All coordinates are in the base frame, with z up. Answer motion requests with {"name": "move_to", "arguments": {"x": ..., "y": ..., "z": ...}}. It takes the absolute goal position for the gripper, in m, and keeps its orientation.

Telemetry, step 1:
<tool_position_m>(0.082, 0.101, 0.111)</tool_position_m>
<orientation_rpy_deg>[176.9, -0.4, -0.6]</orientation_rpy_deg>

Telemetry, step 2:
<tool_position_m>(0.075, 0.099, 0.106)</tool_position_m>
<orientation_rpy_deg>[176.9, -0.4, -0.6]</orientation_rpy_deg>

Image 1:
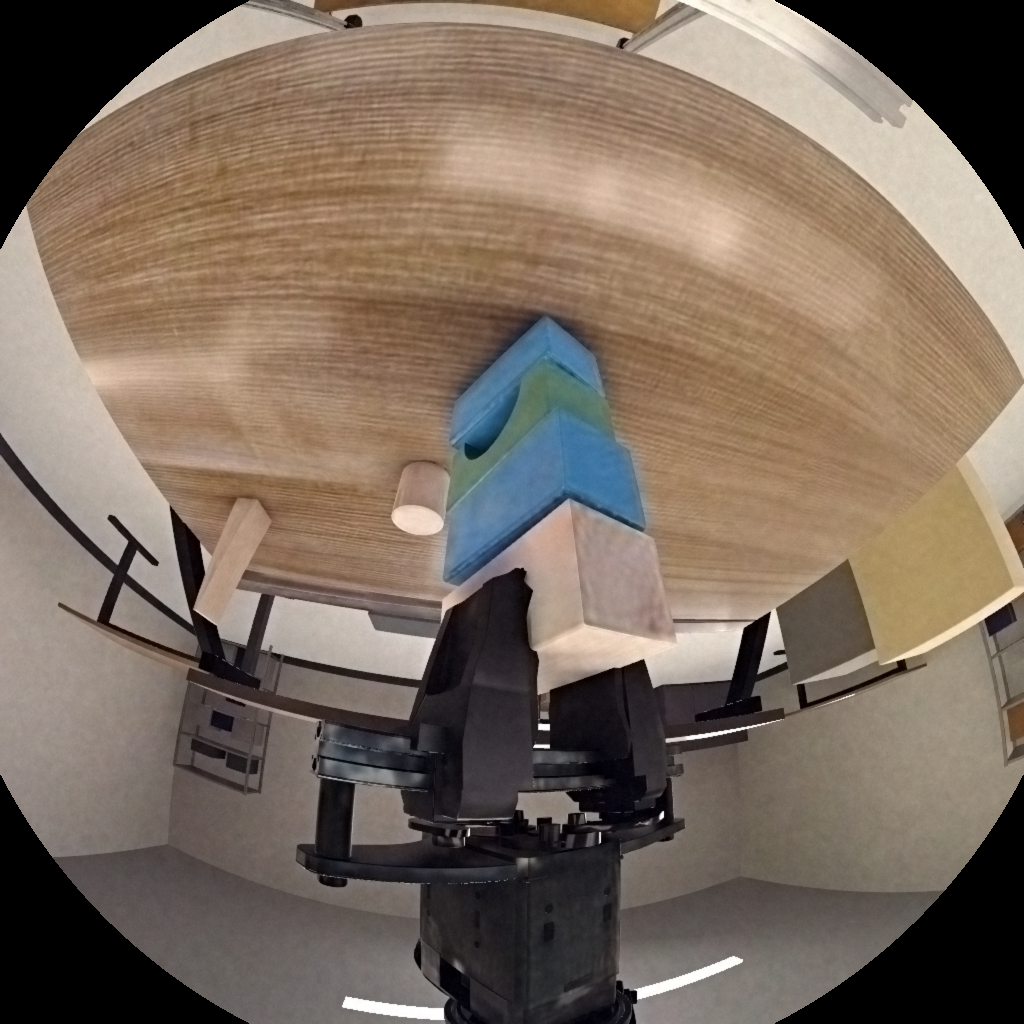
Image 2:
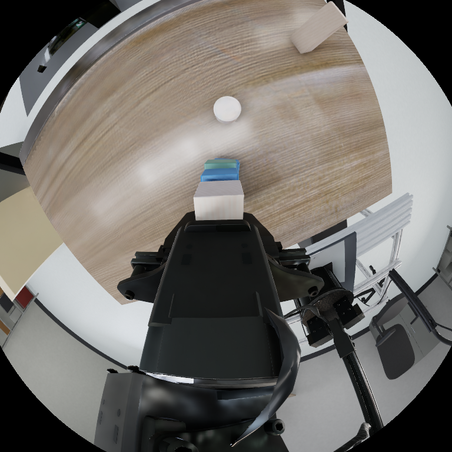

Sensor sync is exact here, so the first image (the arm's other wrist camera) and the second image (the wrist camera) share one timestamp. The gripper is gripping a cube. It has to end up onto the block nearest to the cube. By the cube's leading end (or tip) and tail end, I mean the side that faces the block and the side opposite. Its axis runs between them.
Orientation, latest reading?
[176.9, -0.4, -0.6]
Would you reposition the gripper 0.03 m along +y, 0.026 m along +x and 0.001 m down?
{"name": "move_to", "arguments": {"x": 0.101, "y": 0.129, "z": 0.105}}
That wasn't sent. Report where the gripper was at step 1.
(0.082, 0.101, 0.111)
